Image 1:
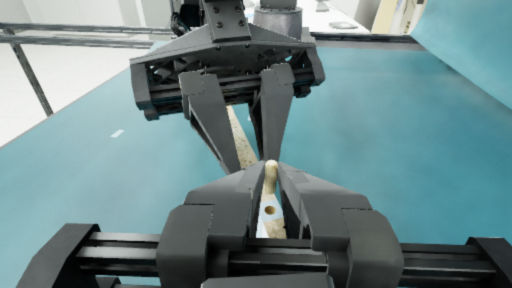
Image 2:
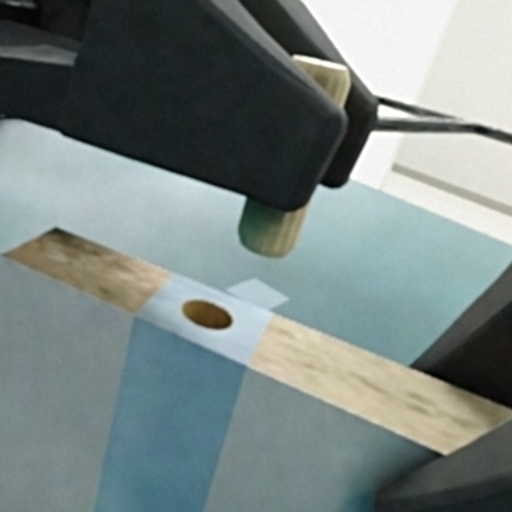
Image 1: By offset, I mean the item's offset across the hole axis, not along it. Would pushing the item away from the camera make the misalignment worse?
Yes
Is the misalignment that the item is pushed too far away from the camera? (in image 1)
Yes
